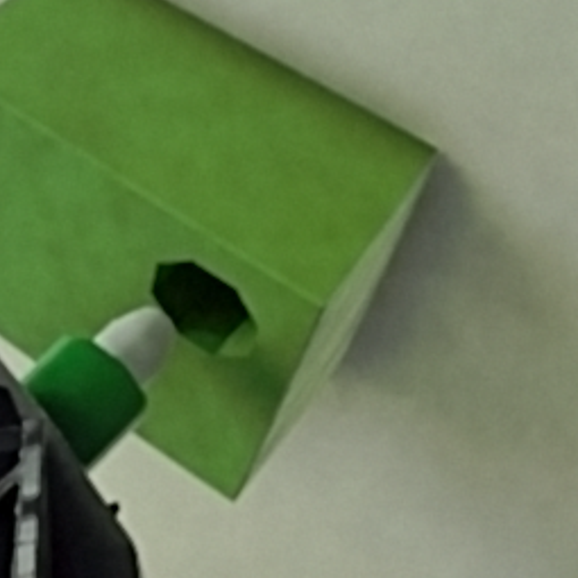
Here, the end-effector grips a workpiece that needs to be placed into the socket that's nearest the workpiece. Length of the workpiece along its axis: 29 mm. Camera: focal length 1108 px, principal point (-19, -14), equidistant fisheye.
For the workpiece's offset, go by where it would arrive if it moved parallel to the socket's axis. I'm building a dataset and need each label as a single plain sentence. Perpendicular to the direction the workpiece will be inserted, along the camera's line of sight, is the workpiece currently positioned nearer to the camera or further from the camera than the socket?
It is positioned further from the camera.
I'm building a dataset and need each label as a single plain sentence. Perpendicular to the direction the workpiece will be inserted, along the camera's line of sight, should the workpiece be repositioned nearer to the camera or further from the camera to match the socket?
It should be repositioned nearer to the camera.
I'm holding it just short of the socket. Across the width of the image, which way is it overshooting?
To the left.
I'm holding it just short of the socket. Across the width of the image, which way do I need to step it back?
To the right.
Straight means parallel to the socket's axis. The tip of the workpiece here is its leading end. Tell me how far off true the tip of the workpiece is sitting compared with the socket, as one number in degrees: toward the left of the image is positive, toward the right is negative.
-2°
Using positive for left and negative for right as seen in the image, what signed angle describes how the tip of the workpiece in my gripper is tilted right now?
-2°
